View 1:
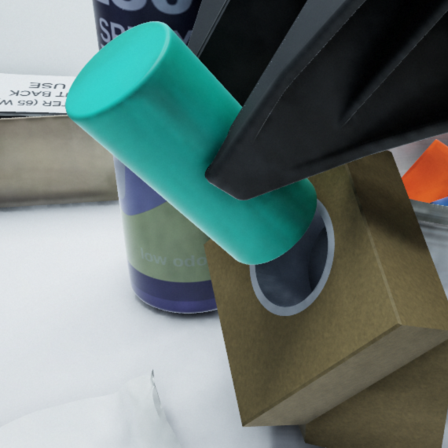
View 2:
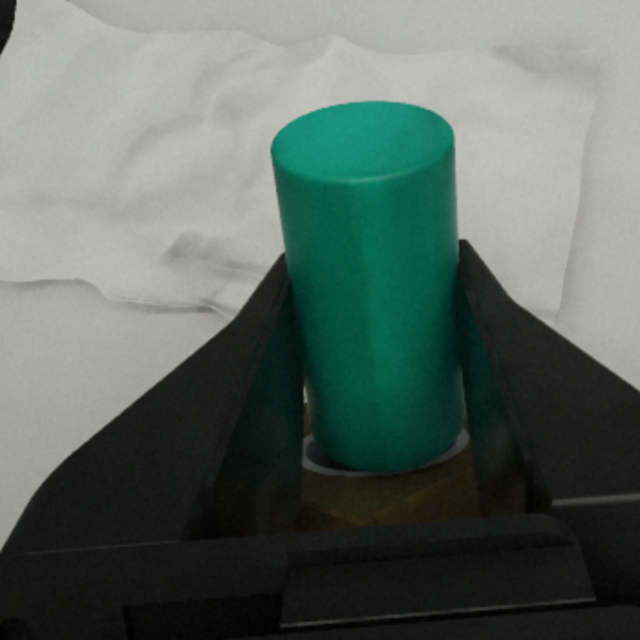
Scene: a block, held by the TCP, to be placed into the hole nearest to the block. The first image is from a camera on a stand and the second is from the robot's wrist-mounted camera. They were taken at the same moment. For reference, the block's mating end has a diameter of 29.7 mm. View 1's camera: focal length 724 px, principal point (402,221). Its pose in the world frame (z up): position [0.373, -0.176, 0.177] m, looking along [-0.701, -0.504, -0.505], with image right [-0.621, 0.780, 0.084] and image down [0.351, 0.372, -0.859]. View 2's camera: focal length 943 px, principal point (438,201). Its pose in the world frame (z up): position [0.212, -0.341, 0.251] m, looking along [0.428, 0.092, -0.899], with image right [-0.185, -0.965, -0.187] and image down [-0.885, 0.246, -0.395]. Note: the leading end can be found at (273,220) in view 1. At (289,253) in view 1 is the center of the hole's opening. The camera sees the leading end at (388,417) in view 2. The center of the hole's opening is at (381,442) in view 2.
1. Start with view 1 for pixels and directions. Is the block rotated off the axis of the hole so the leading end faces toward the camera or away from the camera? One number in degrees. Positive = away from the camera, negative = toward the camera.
3
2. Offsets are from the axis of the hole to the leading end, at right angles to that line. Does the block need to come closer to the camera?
Yes.
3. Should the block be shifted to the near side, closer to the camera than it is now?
Yes
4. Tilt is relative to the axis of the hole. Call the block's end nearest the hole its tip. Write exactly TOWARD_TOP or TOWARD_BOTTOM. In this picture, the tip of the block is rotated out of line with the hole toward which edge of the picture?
TOWARD_BOTTOM
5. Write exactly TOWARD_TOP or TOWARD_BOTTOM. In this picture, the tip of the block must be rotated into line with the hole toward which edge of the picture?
TOWARD_TOP
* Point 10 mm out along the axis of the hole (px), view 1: (262,247)
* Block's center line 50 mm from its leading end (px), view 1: (147,97)
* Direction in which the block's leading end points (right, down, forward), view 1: [0.45, 0.56, 0.69]
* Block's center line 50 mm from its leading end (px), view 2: (366,189)
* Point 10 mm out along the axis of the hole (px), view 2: (377,394)
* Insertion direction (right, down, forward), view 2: [0.07, 0.99, 0.09]
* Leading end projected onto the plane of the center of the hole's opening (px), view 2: (391,455)
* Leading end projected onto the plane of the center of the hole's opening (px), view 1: (293,225)
